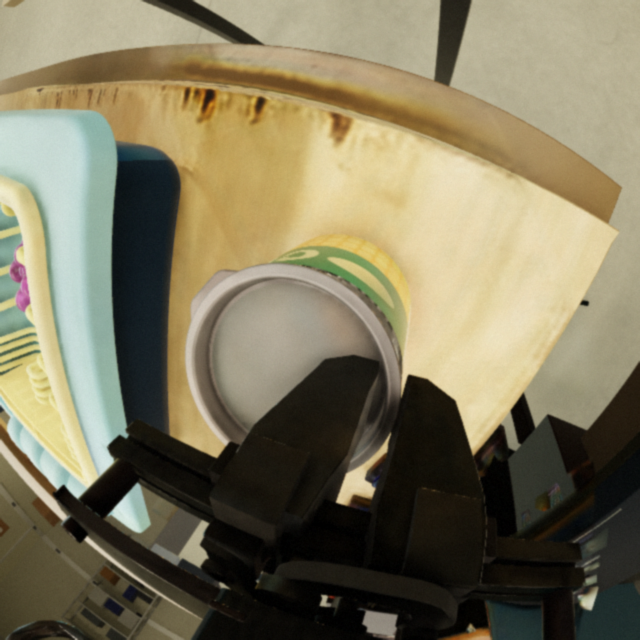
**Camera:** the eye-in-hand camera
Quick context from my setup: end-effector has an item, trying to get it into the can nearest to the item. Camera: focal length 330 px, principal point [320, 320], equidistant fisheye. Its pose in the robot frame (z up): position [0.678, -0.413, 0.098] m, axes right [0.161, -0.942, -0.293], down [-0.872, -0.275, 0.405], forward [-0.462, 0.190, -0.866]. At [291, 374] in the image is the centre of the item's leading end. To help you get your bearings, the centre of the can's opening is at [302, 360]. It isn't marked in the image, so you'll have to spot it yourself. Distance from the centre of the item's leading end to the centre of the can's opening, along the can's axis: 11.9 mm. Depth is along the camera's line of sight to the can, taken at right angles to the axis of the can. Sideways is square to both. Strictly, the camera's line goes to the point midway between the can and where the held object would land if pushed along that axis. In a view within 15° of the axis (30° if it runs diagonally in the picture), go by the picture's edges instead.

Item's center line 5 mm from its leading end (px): [285, 381]
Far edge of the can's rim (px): [266, 413]
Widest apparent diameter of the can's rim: 189 px
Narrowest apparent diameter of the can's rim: 152 px
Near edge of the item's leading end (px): [346, 295]
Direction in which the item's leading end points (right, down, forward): [0.29, -0.23, 0.93]
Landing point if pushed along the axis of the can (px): [304, 354]
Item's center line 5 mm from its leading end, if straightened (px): [285, 383]
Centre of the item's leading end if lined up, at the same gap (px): [288, 380]

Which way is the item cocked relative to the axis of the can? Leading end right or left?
Right

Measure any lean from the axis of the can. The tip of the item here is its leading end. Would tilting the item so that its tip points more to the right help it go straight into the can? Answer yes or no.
no

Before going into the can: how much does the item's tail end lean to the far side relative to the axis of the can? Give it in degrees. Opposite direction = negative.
-10

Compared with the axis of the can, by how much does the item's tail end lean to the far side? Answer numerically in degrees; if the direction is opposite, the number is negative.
-10

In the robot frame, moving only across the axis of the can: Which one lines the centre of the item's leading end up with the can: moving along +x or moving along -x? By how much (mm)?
2.5 mm -x

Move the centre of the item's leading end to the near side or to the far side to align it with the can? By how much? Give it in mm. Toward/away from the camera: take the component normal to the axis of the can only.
2.5 mm to the far side

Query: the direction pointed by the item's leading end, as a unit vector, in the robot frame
[-0.19, -0.03, -0.98]

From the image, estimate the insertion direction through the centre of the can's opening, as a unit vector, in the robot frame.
[0.00, 0.00, -1.00]
